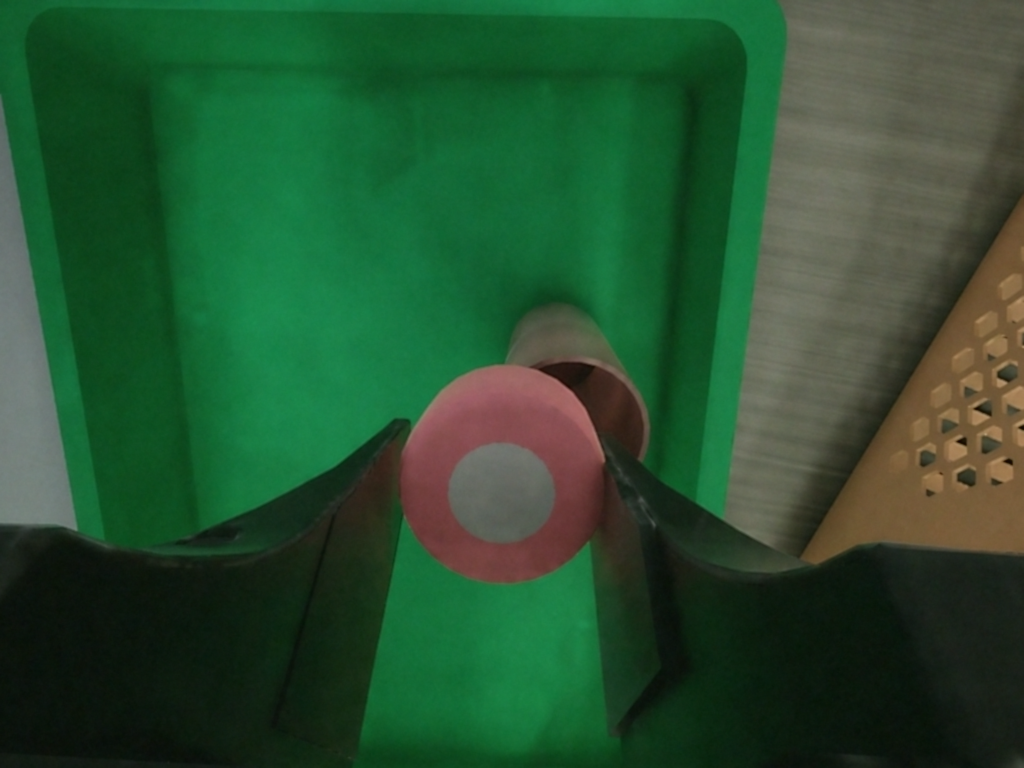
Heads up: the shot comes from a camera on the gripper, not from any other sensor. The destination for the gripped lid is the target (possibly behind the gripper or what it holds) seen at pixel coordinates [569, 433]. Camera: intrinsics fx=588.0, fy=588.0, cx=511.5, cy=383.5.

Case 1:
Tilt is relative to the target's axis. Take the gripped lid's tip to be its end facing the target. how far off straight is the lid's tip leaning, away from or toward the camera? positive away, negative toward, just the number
+3°

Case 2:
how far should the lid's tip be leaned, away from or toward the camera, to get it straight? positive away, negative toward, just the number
-3°

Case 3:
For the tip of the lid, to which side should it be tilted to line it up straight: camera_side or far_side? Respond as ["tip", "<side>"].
["tip", "camera_side"]

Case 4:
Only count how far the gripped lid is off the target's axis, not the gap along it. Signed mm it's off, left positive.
16.0 mm

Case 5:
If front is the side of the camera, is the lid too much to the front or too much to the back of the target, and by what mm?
Too much to the back, 1.6 mm.

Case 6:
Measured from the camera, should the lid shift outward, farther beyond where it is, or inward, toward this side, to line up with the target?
Inward
